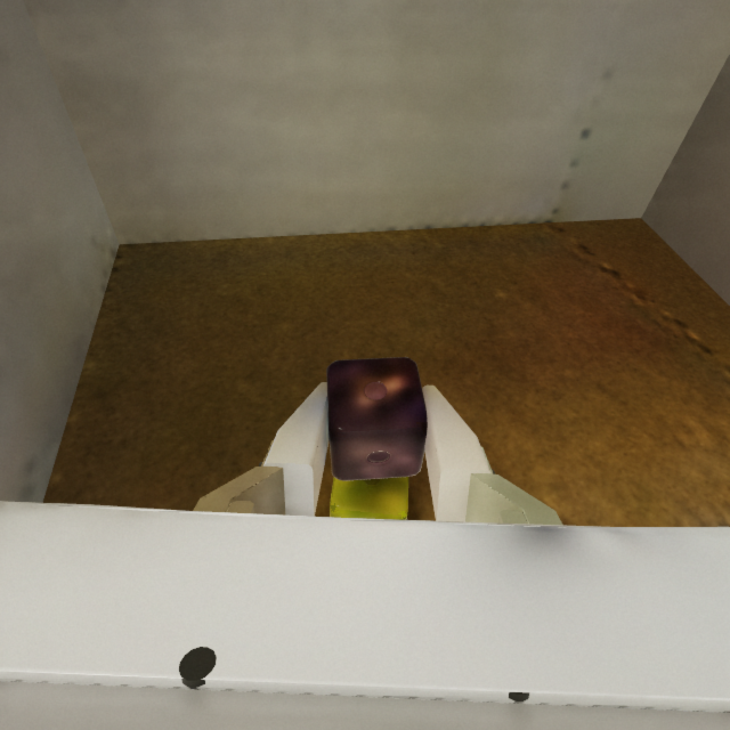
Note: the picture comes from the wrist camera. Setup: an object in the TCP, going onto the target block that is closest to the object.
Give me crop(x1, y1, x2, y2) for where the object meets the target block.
crop(310, 400, 510, 600)
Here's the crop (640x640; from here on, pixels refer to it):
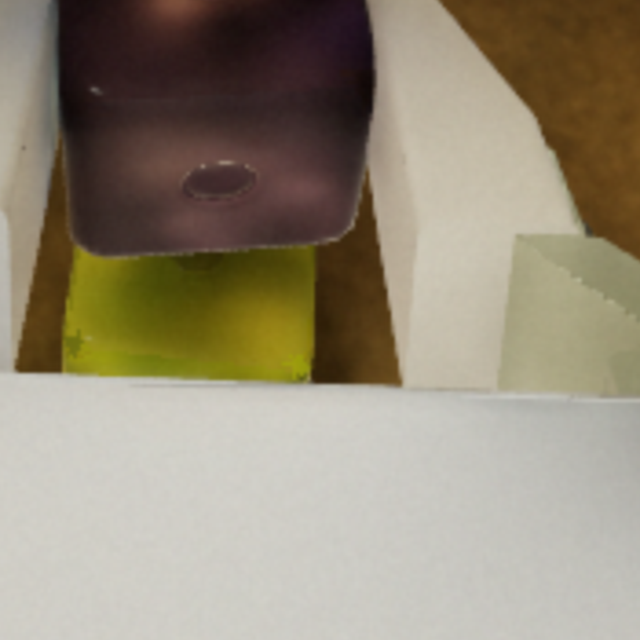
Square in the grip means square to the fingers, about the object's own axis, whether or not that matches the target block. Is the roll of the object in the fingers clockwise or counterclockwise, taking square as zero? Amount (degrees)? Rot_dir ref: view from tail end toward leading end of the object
Counterclockwise, 6.7 degrees
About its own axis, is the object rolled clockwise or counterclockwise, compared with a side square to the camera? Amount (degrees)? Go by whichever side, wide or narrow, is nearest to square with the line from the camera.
Counterclockwise, 7.7 degrees
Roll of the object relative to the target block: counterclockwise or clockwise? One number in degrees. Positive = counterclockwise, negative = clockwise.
9.6
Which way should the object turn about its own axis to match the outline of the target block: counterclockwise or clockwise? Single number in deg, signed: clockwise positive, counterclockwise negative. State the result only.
9.6
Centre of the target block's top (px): (194, 244)
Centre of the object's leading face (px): (201, 139)
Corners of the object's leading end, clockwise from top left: (65, 40), (312, 26), (352, 248), (74, 266)
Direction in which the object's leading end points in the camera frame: [-0.01, 0.67, 0.74]
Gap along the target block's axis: 28.0 mm
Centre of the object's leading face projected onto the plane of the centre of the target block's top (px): (192, 243)
